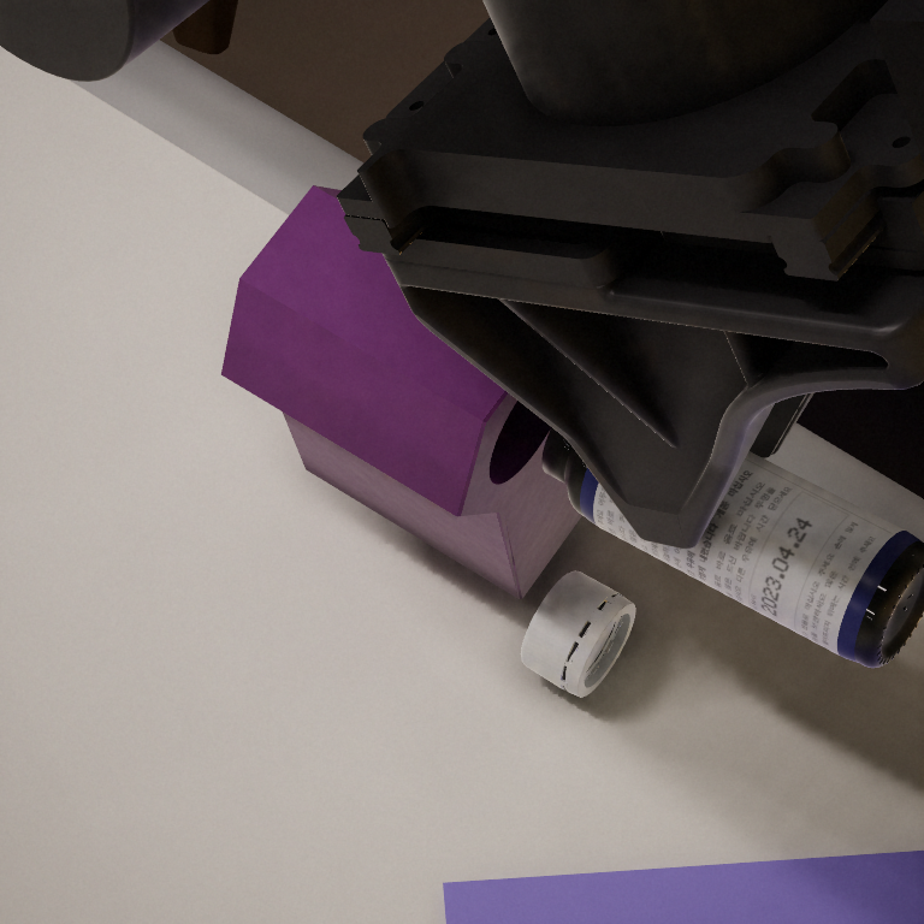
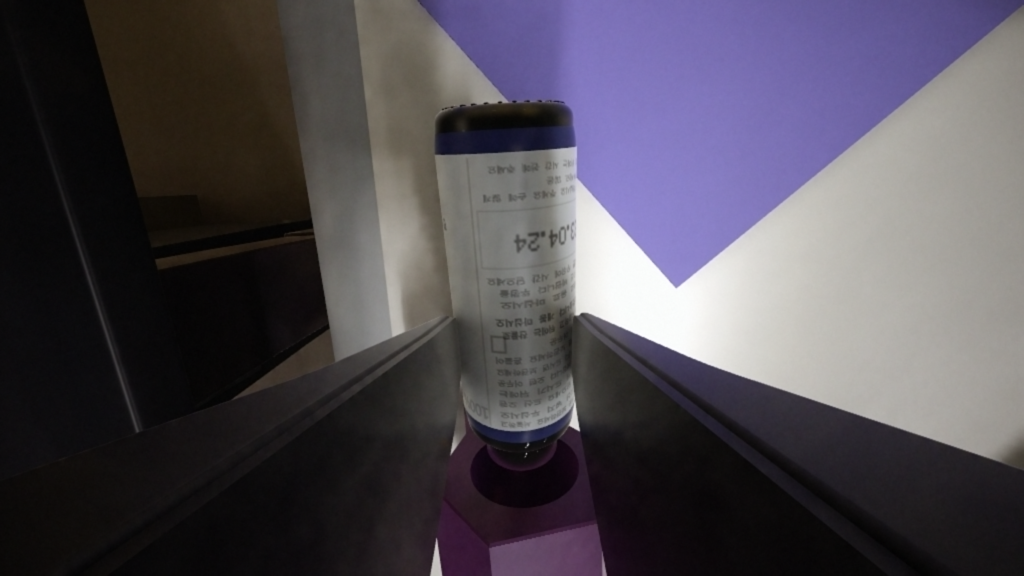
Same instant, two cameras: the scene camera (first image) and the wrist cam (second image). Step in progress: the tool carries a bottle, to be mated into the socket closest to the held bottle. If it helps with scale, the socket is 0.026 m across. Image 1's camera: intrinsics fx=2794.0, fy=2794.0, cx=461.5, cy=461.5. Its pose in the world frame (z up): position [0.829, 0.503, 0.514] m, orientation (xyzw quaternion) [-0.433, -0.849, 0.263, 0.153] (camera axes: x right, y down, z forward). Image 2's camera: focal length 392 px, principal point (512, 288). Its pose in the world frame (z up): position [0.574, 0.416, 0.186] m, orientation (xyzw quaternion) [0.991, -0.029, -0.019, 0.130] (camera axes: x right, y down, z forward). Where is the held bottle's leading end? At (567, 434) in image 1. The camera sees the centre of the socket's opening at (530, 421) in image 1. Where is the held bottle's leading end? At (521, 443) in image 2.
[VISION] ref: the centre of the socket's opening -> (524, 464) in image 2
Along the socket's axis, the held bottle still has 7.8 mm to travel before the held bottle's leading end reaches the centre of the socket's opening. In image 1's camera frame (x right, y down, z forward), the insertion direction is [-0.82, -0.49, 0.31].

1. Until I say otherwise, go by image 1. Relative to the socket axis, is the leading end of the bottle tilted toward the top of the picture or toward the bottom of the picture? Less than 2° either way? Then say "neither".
Down

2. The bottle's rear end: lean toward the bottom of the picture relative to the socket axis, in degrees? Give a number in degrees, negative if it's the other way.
-2.5

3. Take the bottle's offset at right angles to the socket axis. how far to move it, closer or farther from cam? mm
farther, 1.9 mm

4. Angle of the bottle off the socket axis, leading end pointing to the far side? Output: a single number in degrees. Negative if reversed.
5.6

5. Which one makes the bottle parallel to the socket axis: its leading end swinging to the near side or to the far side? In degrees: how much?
Near side, 5.6°
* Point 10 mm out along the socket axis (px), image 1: (576, 448)
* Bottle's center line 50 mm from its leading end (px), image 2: (509, 228)
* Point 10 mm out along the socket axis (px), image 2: (521, 428)
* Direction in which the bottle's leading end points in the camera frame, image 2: [0.05, 0.93, 0.36]
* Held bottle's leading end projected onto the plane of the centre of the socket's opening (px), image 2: (523, 471)
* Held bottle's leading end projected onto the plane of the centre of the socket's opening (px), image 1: (531, 413)
